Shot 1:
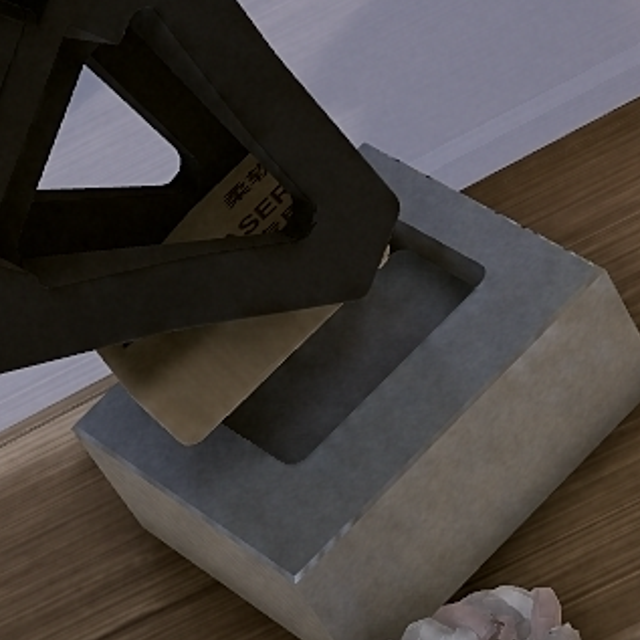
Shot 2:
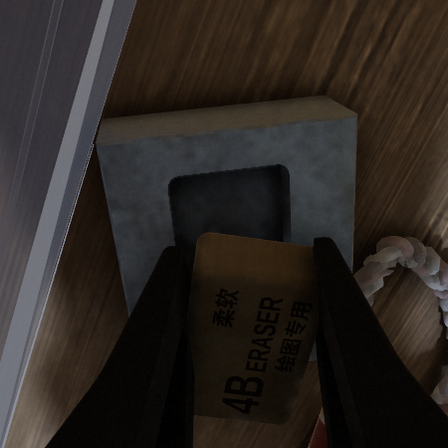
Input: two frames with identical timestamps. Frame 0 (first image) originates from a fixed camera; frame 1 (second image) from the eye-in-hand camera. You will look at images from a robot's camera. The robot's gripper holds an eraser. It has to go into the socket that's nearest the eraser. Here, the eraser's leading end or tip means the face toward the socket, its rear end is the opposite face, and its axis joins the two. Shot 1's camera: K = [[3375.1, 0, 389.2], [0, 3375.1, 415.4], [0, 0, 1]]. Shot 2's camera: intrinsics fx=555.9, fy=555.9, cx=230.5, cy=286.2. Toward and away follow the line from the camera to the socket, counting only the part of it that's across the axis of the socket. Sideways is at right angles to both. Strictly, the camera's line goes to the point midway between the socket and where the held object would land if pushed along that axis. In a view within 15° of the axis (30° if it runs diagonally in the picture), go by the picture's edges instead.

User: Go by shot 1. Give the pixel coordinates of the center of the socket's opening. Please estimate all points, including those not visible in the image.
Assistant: (336, 335)

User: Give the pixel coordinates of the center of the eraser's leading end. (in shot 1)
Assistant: (263, 318)

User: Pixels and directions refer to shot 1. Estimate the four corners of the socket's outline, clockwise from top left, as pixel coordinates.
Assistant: (183, 398), (377, 207), (492, 270), (293, 470)

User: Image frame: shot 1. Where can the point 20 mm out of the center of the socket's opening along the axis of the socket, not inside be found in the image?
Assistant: (278, 242)

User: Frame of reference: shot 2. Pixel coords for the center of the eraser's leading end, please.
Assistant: (246, 313)

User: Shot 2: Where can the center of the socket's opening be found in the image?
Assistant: (235, 256)

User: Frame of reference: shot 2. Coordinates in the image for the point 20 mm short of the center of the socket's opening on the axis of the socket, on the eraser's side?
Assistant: (251, 299)

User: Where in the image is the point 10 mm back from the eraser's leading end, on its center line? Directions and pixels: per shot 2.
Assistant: (246, 344)

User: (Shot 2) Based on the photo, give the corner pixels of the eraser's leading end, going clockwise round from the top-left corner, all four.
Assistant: (199, 227), (325, 244), (285, 382), (181, 370)

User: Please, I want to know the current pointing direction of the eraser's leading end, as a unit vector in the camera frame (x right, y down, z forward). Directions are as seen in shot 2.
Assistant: [0.02, -0.59, 0.80]

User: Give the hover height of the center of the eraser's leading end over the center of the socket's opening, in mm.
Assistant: 12.0 mm

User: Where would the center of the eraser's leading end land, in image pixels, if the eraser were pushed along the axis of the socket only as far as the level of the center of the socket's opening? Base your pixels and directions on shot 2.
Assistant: (237, 286)

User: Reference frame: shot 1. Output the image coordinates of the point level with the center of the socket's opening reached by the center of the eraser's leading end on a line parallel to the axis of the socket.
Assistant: (298, 373)

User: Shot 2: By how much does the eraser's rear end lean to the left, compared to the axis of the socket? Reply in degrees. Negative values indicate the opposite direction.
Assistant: 12

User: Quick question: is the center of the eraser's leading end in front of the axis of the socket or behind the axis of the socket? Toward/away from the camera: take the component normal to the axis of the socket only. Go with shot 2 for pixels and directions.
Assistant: behind

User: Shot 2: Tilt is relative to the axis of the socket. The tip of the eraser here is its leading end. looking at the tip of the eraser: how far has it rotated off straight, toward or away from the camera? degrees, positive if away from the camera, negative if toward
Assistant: -5°

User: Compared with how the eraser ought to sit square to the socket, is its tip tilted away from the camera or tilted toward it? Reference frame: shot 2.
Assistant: Toward it

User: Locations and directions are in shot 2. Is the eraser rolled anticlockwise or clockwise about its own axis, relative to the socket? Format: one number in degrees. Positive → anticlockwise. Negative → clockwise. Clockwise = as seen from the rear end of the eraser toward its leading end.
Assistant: -12

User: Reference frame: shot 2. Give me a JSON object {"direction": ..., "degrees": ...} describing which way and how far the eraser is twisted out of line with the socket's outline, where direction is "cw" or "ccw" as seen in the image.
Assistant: {"direction": "cw", "degrees": 12}
